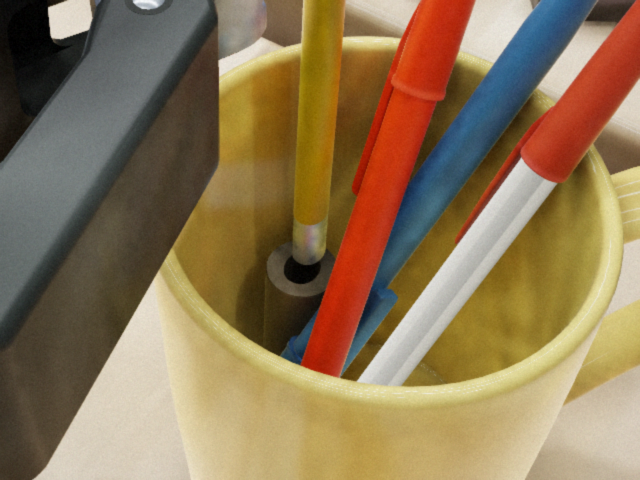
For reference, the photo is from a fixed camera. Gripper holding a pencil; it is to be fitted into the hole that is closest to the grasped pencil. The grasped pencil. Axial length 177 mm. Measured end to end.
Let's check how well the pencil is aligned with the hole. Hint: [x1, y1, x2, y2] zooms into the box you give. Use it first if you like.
[210, 150, 380, 320]
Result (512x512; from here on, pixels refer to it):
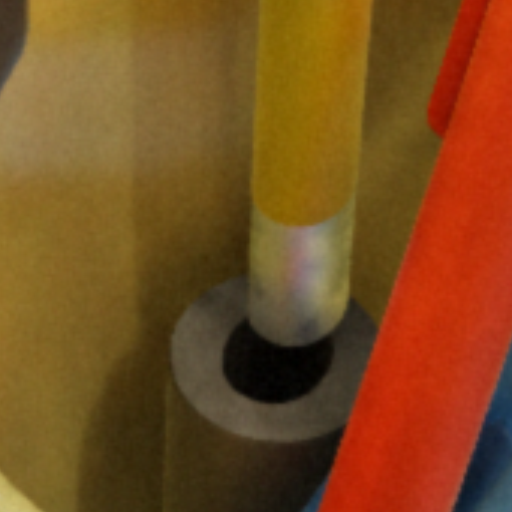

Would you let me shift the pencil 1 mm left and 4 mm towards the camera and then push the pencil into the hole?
Yes. It's already straight, so go ahead.
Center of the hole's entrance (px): (277, 354)
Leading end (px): (296, 310)
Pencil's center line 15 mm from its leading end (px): (304, 181)
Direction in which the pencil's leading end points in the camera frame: [-0.05, 0.63, 0.77]
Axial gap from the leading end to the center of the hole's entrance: 1 mm
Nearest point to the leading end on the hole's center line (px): (278, 347)
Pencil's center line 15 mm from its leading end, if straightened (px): (307, 182)
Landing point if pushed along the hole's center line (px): (295, 318)
